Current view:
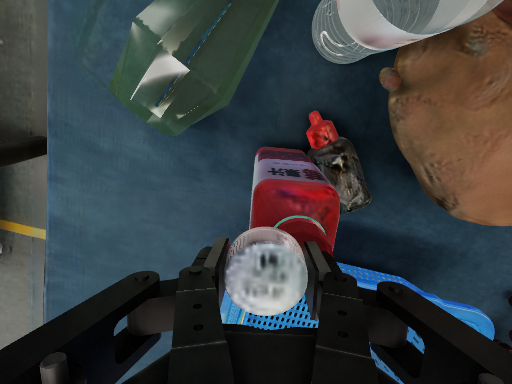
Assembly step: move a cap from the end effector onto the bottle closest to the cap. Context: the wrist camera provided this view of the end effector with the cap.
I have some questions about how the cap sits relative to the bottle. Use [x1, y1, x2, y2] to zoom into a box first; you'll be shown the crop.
[160, 70, 390, 300]
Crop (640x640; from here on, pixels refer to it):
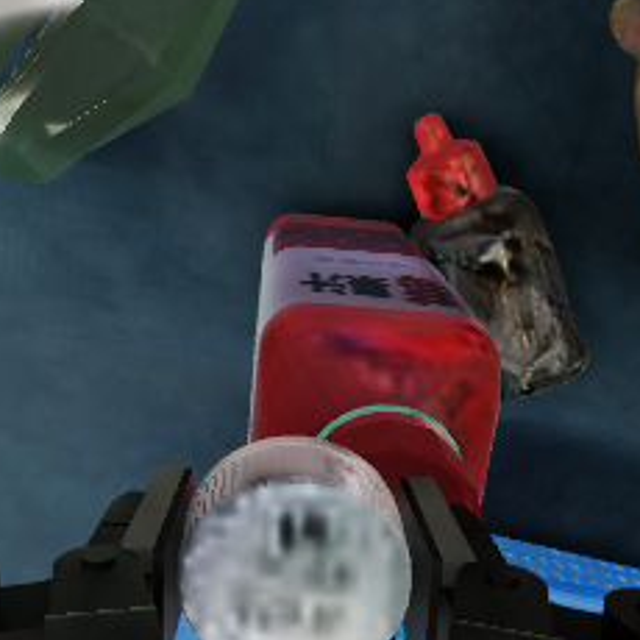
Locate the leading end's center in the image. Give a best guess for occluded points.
(292, 536)
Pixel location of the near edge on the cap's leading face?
(275, 437)
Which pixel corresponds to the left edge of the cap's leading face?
(186, 550)
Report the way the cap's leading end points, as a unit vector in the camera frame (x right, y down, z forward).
[0.02, -0.26, 0.97]
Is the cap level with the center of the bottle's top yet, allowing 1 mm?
No
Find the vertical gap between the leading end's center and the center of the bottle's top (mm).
6 mm
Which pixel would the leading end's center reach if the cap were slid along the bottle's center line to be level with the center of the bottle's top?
(292, 519)
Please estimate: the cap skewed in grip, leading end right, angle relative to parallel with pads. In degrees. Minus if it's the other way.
-1
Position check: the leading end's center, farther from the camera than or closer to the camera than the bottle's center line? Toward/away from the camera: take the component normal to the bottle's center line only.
Closer
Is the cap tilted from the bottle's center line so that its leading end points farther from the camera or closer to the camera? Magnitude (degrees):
Farther, 4 degrees
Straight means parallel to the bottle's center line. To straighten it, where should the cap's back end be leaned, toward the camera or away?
It should be leaned away from the camera.
